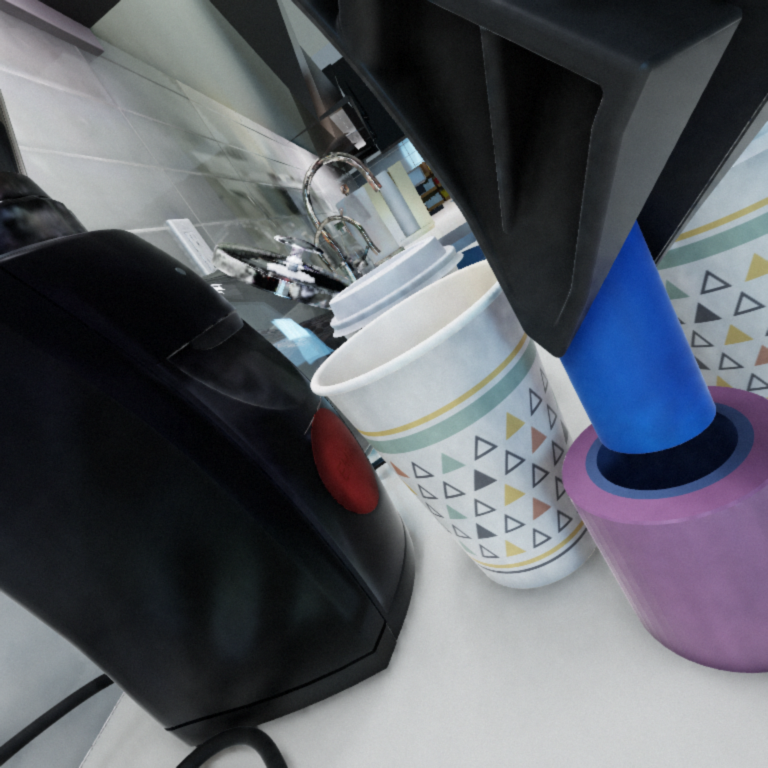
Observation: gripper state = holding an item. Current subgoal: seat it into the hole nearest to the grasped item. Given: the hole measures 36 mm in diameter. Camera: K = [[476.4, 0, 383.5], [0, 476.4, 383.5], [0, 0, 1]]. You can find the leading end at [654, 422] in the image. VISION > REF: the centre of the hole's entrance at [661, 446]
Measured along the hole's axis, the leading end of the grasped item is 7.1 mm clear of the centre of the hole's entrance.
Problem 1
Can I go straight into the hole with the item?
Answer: Not yet. Swing the item's upper end 4° towards the camera, pivoting on its leading end. Then slide it straight in.
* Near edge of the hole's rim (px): [680, 486]
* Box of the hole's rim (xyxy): [596, 407, 737, 490]
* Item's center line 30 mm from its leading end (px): [612, 330]
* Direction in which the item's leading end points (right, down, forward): [0.50, 0.84, 0.22]
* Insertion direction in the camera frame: [0.53, 0.80, 0.27]
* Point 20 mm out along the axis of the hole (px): [634, 389]
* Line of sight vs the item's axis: 60°
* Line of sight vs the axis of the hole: 54°
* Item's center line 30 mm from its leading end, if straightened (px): [611, 333]
